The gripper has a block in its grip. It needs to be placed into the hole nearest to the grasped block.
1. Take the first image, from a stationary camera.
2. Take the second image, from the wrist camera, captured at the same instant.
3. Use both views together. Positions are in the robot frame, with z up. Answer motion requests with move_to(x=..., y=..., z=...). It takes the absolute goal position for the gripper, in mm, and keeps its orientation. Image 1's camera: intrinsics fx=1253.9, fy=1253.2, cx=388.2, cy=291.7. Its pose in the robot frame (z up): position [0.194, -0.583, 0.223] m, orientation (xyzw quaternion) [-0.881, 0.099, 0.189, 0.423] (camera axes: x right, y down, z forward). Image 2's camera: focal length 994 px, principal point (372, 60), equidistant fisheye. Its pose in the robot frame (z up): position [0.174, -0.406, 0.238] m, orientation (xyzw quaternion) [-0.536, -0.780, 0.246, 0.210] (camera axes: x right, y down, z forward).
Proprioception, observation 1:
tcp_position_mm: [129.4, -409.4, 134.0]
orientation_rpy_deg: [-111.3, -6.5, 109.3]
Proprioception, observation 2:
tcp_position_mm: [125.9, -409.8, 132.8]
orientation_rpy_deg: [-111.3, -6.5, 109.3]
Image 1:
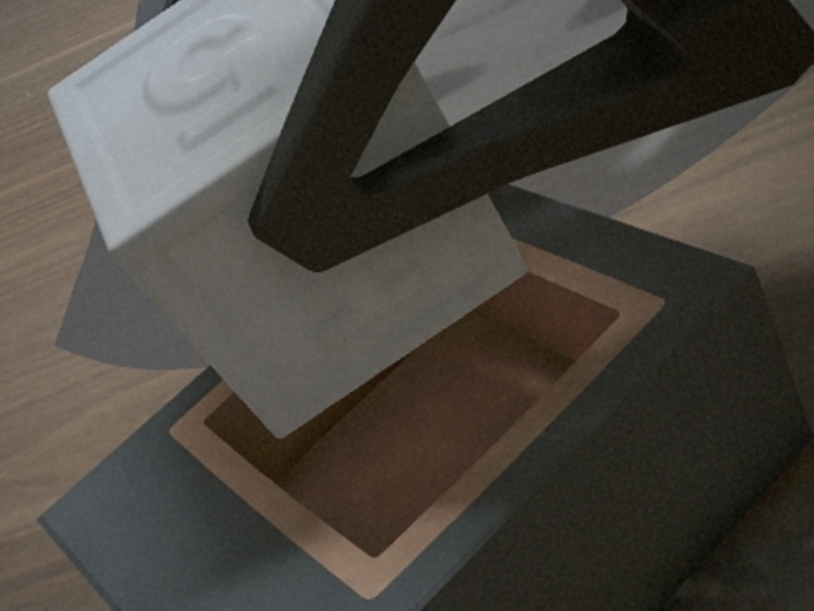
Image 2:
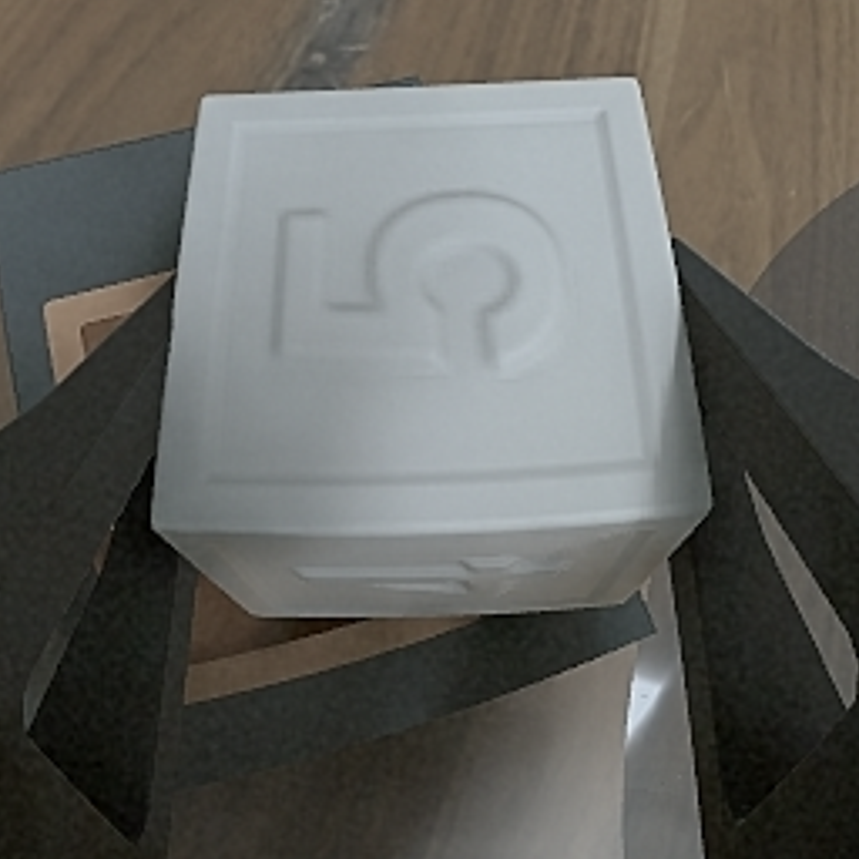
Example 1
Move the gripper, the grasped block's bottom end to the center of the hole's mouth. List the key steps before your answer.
Now at [125.9, -409.8, 132.8]
Move by [4.7, -19.2, -9.0]
x: 125.9 + 4.7 = 130.6
y: -409.8 - 19.2 = -429.0
z: 132.8 - 9.0 = 123.8
=> move_to(x=130.6, y=-429.0, z=123.8)

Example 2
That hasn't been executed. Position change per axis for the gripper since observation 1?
[-3.5, -0.4, -1.2]

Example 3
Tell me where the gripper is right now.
[125.9, -409.8, 132.8]
